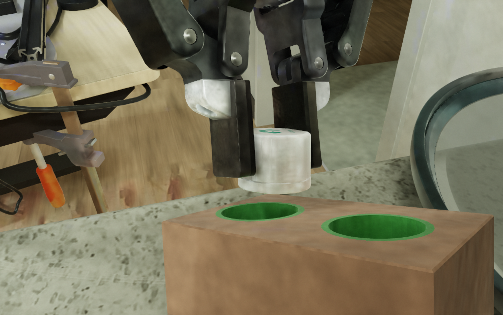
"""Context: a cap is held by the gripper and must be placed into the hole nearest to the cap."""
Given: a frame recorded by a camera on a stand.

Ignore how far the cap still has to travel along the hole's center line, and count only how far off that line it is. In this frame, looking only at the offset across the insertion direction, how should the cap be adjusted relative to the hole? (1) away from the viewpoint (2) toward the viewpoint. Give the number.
2

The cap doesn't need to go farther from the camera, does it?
No, it doesn't.

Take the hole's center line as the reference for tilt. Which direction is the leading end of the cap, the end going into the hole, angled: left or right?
left

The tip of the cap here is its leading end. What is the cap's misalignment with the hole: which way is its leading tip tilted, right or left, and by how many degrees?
Left, 3.7 degrees

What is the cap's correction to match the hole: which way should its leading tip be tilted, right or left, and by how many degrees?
Right, 3.7 degrees

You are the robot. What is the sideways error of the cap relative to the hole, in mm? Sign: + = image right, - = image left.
+6 mm

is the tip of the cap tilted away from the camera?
yes

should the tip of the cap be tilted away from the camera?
no

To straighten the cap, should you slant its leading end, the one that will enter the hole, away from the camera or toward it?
toward
